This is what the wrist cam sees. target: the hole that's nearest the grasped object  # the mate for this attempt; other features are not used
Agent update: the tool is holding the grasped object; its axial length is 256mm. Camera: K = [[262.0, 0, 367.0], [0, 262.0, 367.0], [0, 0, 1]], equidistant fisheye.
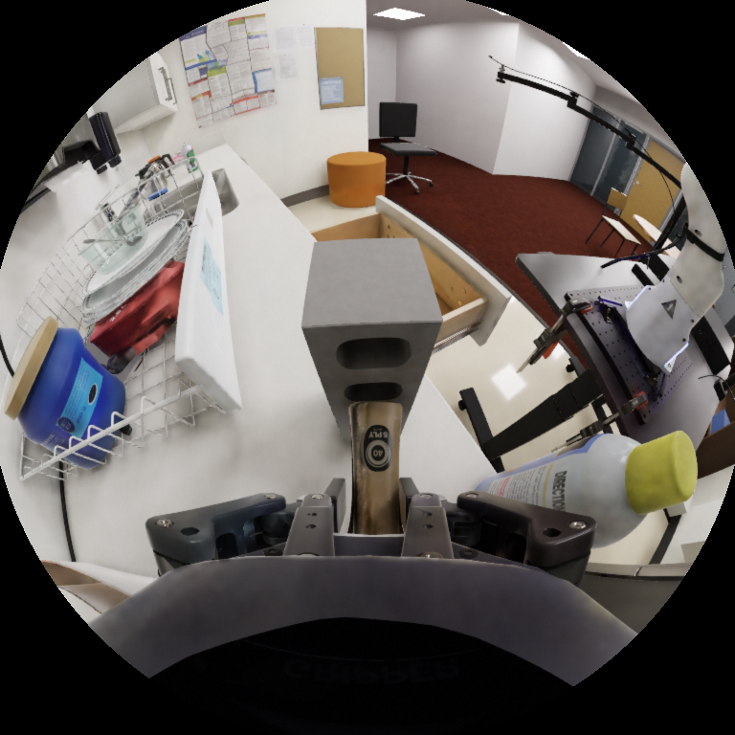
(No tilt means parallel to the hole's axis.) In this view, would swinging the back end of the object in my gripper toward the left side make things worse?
Yes
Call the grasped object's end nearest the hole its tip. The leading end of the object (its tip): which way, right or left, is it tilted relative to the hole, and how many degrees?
Right, 4°
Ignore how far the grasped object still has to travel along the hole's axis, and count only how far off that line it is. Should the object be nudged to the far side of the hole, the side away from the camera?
No
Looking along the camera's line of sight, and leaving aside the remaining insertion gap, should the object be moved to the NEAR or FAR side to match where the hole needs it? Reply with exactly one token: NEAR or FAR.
NEAR
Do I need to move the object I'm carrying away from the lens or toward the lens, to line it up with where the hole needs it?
I need to move it toward the lens.
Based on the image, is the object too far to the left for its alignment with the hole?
No
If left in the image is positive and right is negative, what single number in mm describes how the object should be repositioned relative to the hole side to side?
+0.9 mm
